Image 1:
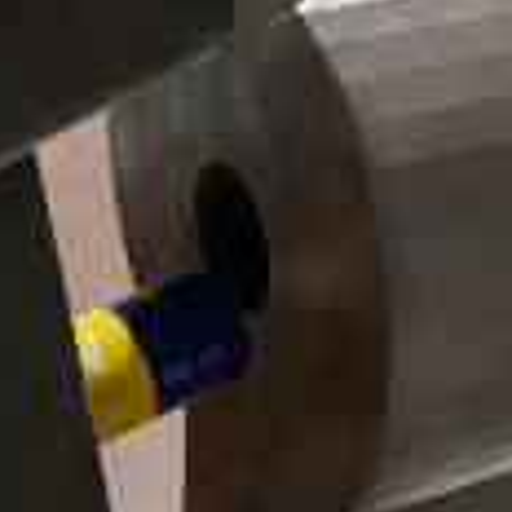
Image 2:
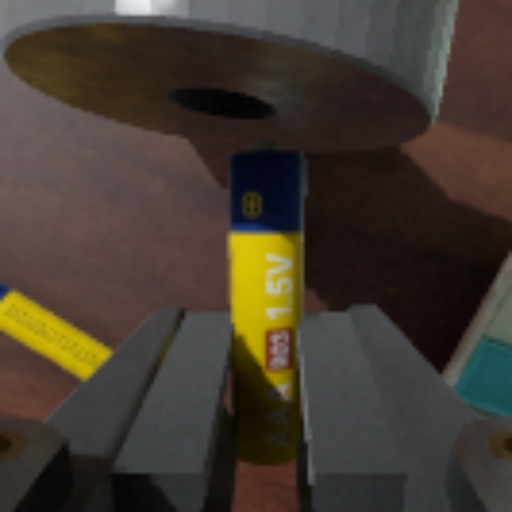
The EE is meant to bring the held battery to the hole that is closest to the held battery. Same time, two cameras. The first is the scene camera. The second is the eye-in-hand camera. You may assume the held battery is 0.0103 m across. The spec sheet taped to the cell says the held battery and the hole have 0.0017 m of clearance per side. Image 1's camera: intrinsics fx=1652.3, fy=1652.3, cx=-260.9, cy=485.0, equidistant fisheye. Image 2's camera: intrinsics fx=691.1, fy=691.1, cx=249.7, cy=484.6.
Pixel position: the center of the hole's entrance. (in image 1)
x=230, y=237

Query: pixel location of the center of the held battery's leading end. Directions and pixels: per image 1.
x=232, y=314

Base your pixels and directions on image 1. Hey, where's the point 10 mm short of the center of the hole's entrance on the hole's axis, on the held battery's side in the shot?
x=127, y=262

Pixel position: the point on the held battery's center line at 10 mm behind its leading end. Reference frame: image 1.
x=134, y=360

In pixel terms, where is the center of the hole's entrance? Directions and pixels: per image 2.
x=222, y=104

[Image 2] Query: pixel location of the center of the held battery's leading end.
x=266, y=141

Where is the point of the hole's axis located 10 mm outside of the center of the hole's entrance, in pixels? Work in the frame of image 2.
x=213, y=189

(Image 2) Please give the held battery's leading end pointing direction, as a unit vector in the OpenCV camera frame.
[-0.01, -0.93, -0.38]

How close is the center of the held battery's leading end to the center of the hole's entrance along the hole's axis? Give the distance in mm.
2.9 mm

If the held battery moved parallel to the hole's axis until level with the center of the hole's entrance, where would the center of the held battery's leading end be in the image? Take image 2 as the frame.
x=269, y=117

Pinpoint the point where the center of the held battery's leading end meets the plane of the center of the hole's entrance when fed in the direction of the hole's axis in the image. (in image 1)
x=261, y=306

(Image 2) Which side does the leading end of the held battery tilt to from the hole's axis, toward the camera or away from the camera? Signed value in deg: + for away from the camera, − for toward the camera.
-6

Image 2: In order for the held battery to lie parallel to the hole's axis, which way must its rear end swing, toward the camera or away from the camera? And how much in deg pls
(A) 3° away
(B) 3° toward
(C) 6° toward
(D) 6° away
C

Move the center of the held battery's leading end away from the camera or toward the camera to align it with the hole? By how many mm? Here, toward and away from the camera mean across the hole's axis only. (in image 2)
Toward, 3.2 mm

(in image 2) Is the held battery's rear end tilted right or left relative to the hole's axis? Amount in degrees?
Right, 8°
